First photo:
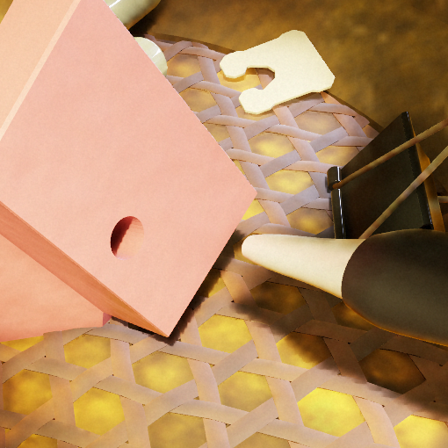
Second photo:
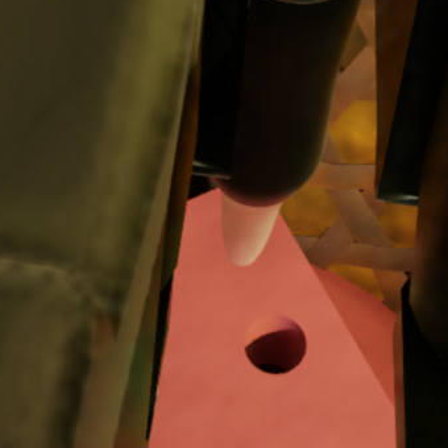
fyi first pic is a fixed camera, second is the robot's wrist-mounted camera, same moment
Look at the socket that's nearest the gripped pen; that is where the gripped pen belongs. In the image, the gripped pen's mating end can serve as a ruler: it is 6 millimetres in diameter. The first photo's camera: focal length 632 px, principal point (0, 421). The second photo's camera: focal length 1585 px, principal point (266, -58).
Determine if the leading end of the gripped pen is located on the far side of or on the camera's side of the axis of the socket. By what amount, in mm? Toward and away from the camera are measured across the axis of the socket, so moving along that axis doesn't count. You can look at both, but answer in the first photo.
Far side, 3.9 mm

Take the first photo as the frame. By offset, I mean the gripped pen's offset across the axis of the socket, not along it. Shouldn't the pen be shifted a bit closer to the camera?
Yes

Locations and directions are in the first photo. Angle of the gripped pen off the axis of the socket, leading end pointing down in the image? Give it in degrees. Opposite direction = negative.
-1

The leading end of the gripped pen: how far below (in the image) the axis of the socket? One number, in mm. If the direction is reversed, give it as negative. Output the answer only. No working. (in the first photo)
-2.4

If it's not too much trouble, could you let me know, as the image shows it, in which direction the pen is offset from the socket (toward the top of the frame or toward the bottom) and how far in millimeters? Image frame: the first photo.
Toward the top of the frame, 2.4 mm

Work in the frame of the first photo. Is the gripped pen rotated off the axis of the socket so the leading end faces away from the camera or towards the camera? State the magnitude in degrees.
Away, 2°

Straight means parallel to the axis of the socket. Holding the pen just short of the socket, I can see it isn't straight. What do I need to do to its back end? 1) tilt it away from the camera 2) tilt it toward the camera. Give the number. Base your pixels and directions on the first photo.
1
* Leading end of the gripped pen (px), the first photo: (248, 246)
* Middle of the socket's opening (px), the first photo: (127, 238)
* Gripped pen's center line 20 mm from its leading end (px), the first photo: (389, 277)
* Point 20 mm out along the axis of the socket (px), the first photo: (225, 260)
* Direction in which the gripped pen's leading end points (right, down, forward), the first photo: [-0.46, -0.39, 0.80]
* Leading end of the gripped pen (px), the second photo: (241, 253)
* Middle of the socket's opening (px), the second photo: (275, 344)
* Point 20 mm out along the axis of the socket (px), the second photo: (288, 258)
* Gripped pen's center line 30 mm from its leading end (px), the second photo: (271, 87)
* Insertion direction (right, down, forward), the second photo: [-0.06, 0.61, 0.79]
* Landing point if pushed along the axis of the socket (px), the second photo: (232, 337)
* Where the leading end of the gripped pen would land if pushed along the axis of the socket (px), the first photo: (149, 226)
